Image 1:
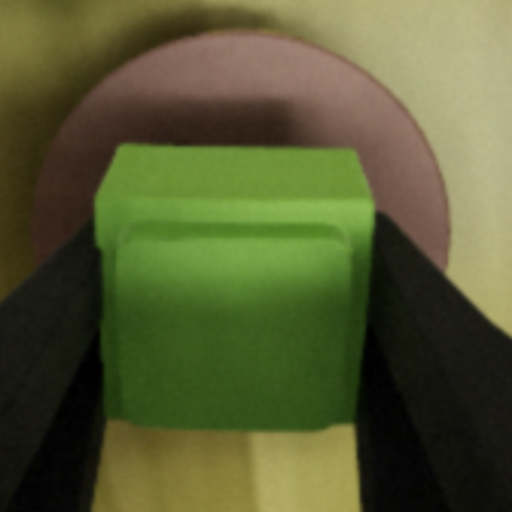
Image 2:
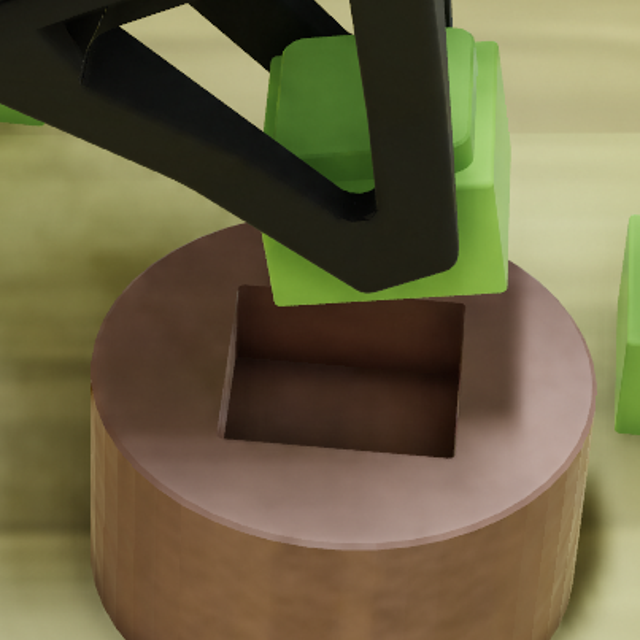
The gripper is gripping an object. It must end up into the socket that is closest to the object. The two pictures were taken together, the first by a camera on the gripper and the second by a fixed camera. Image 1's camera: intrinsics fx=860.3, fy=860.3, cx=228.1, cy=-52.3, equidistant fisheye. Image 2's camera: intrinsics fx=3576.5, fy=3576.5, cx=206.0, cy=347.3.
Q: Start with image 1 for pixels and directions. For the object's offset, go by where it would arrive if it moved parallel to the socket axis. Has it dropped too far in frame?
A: No
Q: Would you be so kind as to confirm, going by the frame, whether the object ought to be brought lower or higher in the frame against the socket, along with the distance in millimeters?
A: Lower, 5.8 mm
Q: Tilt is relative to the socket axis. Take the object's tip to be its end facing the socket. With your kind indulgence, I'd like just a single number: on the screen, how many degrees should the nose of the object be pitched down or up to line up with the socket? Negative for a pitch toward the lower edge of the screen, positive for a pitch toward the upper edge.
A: -10°
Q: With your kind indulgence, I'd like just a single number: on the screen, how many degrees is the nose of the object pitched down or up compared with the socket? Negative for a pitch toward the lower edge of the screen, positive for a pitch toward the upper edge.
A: +10°
